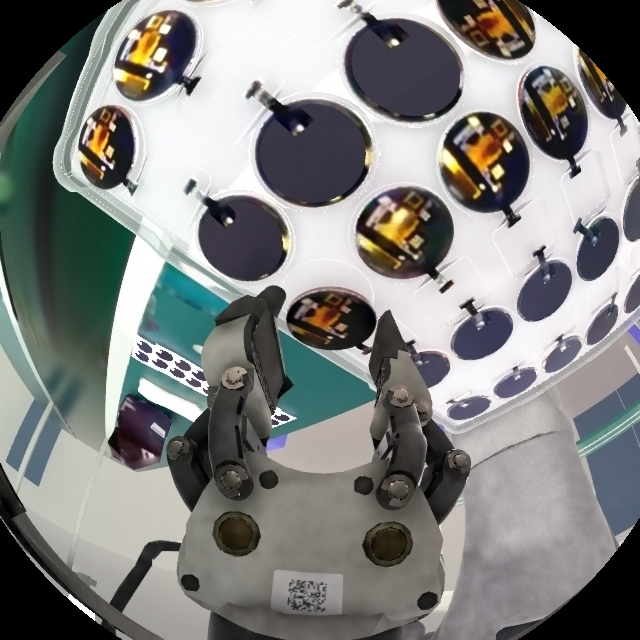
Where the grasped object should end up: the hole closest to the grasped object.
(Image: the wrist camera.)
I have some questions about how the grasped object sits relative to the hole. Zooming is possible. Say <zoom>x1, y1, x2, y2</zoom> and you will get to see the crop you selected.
<zoom>230, 210, 410, 390</zoom>
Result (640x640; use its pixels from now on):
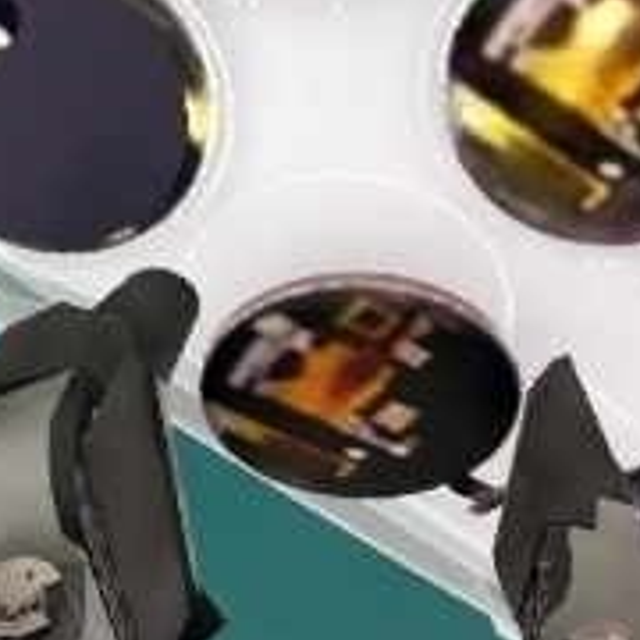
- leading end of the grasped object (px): (360,390)
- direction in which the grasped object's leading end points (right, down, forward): [0.05, -0.74, 0.66]
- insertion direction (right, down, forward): [0.07, -0.67, 0.74]
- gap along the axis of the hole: 6.7 mm
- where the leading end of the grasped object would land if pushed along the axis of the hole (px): (361,360)
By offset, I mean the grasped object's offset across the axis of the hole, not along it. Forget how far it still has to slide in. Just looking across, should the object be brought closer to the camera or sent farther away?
closer
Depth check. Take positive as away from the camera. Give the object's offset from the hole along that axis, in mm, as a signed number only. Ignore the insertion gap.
+6.0
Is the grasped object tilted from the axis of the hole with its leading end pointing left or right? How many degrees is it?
1° left
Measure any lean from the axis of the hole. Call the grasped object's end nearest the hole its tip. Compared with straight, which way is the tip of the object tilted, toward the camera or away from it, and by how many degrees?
Toward the camera, 6°
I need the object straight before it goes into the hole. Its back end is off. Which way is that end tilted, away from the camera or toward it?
Away from the camera.
